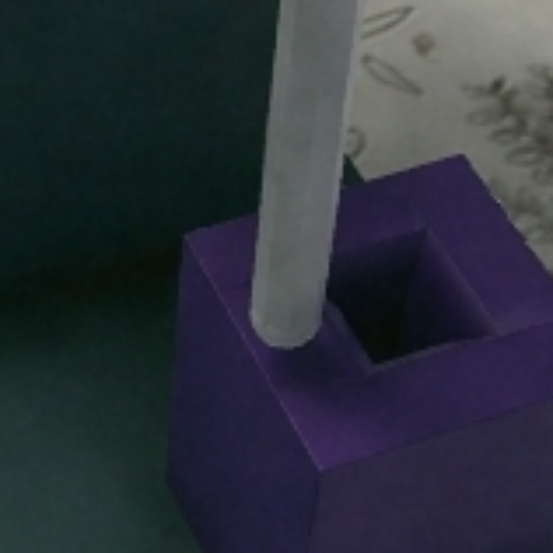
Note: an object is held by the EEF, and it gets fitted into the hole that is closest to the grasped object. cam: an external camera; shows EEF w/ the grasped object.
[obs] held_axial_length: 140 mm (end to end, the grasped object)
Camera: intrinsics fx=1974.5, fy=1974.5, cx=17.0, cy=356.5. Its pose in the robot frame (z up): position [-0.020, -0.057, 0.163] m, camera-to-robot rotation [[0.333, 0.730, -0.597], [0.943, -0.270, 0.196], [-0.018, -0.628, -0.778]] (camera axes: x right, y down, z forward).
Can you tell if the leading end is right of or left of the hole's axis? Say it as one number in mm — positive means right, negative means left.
-8.1
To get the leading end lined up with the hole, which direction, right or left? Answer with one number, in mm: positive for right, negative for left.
8.1
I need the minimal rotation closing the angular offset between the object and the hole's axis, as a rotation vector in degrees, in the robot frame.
[0, 1, 0]
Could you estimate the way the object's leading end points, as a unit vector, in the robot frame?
[0.01, 0.01, -1.00]
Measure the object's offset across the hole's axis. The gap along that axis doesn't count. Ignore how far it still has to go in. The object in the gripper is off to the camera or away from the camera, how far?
To the camera, 7.7 mm.
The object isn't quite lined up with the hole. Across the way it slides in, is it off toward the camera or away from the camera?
toward
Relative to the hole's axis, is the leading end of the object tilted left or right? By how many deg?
Right, 0.7°
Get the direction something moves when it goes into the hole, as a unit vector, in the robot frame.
[0.00, 0.00, -1.00]
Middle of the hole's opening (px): [396, 301]
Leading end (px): [283, 335]
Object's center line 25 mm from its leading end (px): [311, 95]
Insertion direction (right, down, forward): [0.02, 0.63, 0.78]
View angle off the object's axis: 40.3°
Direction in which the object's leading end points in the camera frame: [0.03, 0.63, 0.77]
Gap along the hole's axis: 2.7 mm
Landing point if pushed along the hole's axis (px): [280, 357]
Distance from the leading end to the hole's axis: 11.2 mm
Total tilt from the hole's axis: 0.7°
